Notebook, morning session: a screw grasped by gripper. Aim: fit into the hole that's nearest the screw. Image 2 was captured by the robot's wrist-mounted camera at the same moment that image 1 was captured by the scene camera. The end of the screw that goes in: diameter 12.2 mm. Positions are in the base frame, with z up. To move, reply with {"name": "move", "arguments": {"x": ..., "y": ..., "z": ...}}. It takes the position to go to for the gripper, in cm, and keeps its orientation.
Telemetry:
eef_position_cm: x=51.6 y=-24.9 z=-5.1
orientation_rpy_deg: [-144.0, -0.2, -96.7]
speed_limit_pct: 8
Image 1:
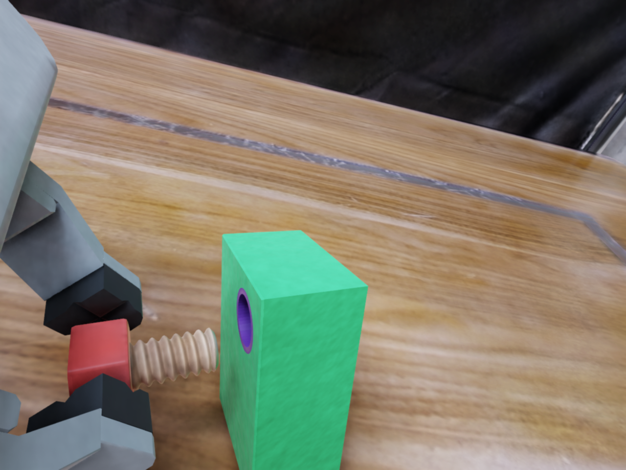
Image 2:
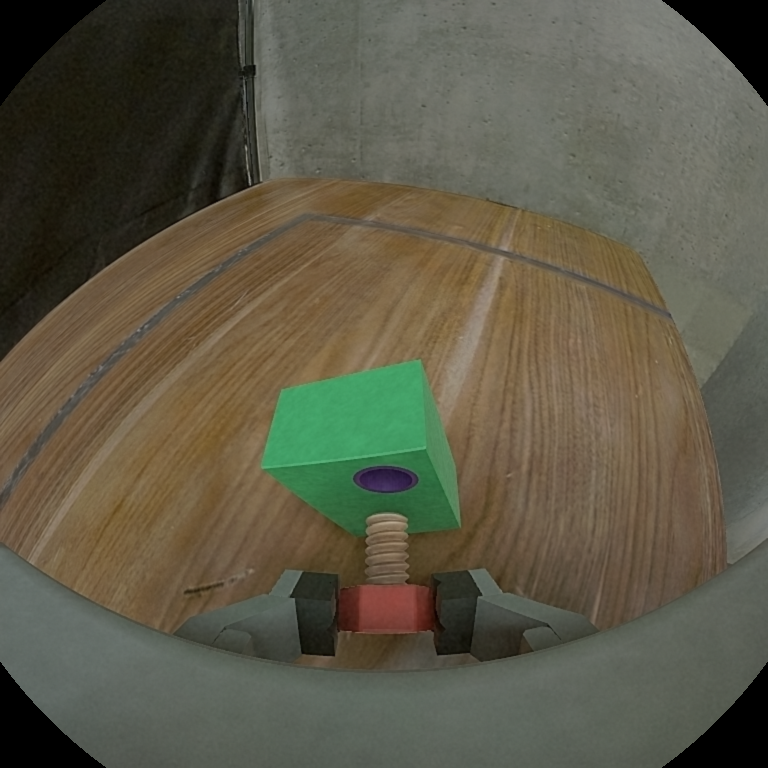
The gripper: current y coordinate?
-24.9
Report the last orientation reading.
[-144.0, -0.2, -96.7]
